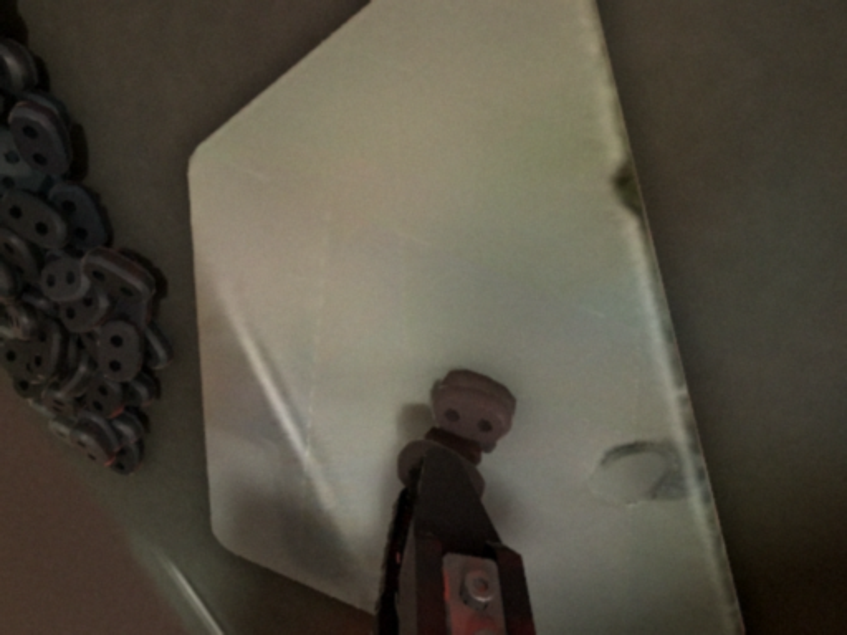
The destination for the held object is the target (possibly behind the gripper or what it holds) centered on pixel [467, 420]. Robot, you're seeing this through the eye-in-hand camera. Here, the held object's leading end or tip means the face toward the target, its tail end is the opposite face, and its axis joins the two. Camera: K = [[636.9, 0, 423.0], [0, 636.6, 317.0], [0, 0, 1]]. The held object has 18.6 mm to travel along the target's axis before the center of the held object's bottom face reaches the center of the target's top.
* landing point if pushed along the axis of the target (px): (468, 421)
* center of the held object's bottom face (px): (446, 467)
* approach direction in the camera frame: [0.35, -0.46, 0.82]
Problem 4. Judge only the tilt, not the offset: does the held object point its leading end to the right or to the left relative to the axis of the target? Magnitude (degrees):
right, 6°
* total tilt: 7°
